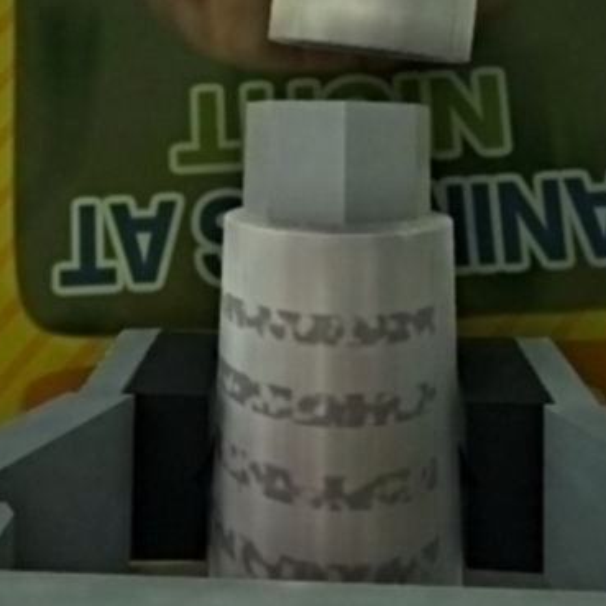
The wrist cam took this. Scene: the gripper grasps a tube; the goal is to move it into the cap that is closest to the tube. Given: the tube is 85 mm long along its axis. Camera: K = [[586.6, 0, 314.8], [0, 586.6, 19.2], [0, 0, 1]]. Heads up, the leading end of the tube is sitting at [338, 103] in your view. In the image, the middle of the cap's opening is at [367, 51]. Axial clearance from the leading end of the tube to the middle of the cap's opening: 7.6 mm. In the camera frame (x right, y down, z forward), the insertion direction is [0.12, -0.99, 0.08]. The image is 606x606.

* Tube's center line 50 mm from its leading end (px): [334, 537]
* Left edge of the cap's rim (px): [280, 41]
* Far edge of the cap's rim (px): [365, 54]
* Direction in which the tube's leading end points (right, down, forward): [0.02, -0.98, 0.18]
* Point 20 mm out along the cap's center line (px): [351, 191]
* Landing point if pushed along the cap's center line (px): [344, 46]
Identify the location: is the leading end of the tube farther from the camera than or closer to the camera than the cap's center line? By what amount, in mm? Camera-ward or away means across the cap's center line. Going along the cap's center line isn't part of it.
Can't tell exactly from this view: probably between 13.0 mm closer and 9.0 mm farther. I'd look again from closer, or from another side.
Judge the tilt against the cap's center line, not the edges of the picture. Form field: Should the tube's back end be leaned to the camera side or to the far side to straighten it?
The back end should be leaned 5° to the far side.
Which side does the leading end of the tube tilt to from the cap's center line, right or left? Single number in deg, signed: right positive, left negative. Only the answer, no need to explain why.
-6
